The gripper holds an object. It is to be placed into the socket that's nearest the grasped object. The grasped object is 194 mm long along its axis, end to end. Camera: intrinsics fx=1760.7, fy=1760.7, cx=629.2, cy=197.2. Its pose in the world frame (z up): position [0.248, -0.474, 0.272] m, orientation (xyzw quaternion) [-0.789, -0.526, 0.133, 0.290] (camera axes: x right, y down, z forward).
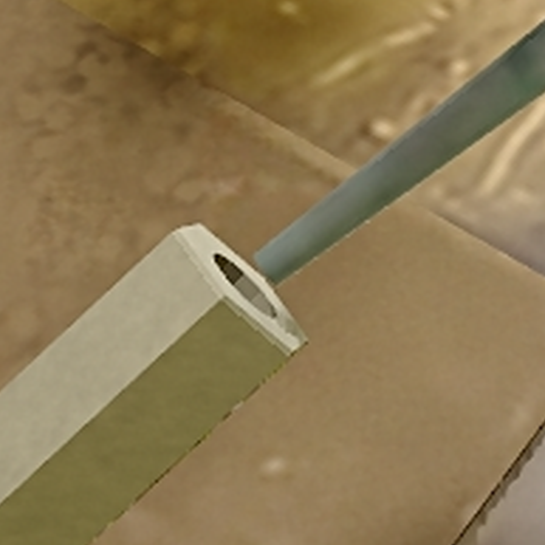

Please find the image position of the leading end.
[265, 271]

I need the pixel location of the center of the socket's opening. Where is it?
[245, 285]

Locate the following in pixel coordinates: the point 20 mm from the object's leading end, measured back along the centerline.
[443, 133]

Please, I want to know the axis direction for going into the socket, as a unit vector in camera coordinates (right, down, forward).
[-0.73, 0.68, 0.01]

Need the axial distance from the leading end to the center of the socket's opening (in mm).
3 mm

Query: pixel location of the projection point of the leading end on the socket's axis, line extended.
[265, 266]

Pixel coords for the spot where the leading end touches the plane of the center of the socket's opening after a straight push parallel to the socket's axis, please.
[244, 290]

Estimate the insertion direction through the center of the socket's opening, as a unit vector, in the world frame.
[0.20, -0.85, -0.49]

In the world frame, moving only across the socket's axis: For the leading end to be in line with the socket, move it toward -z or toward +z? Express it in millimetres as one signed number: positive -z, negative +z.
1

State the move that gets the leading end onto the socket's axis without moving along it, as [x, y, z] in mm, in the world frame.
[-1.1, 0.3, -1.0]

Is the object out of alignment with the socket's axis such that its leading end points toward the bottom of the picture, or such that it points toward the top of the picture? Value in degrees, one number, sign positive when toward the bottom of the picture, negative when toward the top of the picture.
-5.1

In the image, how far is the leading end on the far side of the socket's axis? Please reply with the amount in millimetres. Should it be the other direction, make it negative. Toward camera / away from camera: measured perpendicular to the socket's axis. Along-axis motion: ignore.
-2

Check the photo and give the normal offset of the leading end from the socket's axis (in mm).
2 mm
